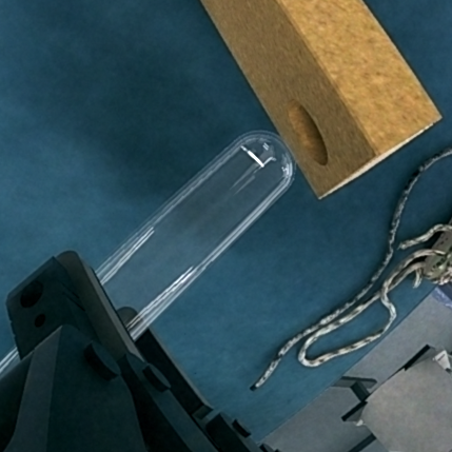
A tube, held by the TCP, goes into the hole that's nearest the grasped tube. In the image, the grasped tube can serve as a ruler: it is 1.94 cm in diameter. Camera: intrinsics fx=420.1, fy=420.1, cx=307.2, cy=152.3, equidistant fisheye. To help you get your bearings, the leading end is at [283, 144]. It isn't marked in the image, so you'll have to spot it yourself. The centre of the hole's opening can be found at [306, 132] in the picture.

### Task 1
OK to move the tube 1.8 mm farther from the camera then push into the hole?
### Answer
No. That move goes the wrong way. Tilt the tube's back end 13 degrees up in the image and 14 degrees farther from the camera, pivoting on its leading end. Move the tube 1.8 mm closer to the camera. Then guide it straight in.
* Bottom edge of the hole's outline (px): [324, 165]
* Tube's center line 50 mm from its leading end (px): [150, 269]
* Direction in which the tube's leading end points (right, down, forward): [0.63, -0.62, 0.47]
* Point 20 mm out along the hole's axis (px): [244, 166]
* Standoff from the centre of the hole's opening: 7.1 mm
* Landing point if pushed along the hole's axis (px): [304, 132]
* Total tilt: 19 degrees
